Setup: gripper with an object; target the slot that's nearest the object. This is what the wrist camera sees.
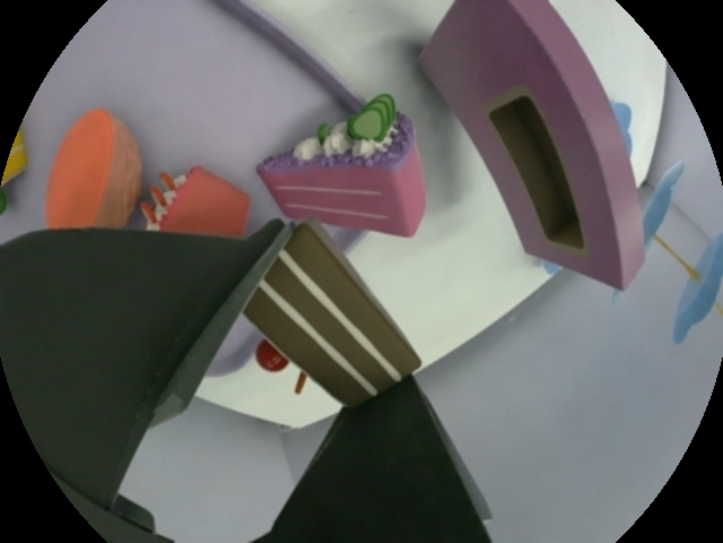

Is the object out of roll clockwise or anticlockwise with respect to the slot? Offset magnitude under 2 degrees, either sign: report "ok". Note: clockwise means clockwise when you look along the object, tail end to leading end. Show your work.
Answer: Across its leading end, its midline runs from [312, 214] to [415, 349]
Matched to the slot, that would run from [313, 214] to [416, 351]
So it's rolled about 3° clockwise
So: Clockwise

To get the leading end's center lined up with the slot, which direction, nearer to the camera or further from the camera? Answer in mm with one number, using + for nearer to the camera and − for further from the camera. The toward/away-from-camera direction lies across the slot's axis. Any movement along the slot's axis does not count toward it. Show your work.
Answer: Leading end at [370, 291], slot at [542, 177]
Gap along the axis ≈ 84.7 mm
Pushed straight in, it lands at [540, 170]
Its miss has a component of 2.3 px nearer to the camera
Scale that way ≈ 1.43 px/mm
Offset = 2.3 / 1.43 = 1.6 mm
So: -1.6

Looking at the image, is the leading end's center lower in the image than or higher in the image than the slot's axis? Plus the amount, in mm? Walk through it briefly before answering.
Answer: Leading end at [370, 291], slot at [542, 177]
Gap along the axis ≈ 84.7 mm
Pushed straight in, it lands at [540, 170]
Its miss has a component of 7.8 px toward the top of the picture
Scale that way ≈ 2.44 px/mm
Offset = 7.8 / 2.44 = 3.2 mm
So: Higher, 3.2 mm

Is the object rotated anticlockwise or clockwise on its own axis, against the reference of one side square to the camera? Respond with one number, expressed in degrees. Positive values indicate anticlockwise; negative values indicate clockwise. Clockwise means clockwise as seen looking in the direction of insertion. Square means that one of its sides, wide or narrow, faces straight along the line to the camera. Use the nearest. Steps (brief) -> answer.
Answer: Across its leading end, its midline runs from [312, 214] to [415, 349]
Square to the camera, that would run from [318, 217] to [423, 363]
So it's rolled about 23° clockwise
So: -23

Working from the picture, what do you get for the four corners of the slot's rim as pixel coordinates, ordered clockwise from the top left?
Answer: [486, 113], [527, 93], [588, 251], [545, 239]

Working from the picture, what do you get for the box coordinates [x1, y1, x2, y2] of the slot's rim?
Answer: [486, 93, 588, 251]

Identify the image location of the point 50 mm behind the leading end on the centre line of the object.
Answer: [266, 363]

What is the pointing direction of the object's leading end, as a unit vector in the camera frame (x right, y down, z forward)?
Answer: [0.81, -0.59, -0.07]

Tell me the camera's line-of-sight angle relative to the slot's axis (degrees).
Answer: 50 degrees

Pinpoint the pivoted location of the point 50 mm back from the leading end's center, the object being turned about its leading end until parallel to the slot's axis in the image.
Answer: [265, 360]
